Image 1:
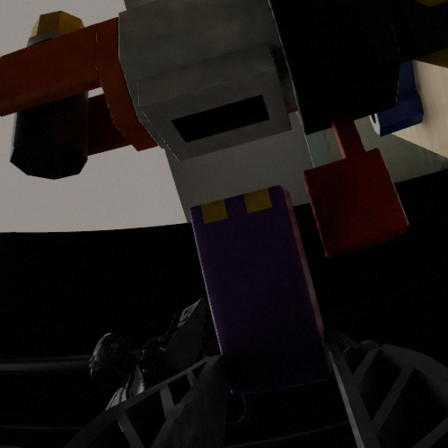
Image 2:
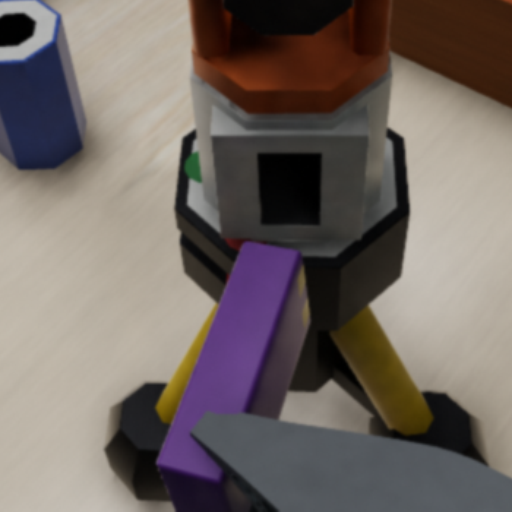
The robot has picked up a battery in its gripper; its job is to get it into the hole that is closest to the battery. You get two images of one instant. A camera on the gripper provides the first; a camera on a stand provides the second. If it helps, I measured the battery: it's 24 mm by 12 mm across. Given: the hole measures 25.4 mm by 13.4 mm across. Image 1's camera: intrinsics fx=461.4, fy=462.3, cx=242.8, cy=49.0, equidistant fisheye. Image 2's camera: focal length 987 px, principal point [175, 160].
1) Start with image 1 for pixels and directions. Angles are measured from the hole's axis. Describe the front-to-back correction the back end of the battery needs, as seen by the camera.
Leaning toward the camera
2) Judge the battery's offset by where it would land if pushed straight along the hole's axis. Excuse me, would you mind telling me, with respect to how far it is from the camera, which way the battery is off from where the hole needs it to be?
Too far from the camera
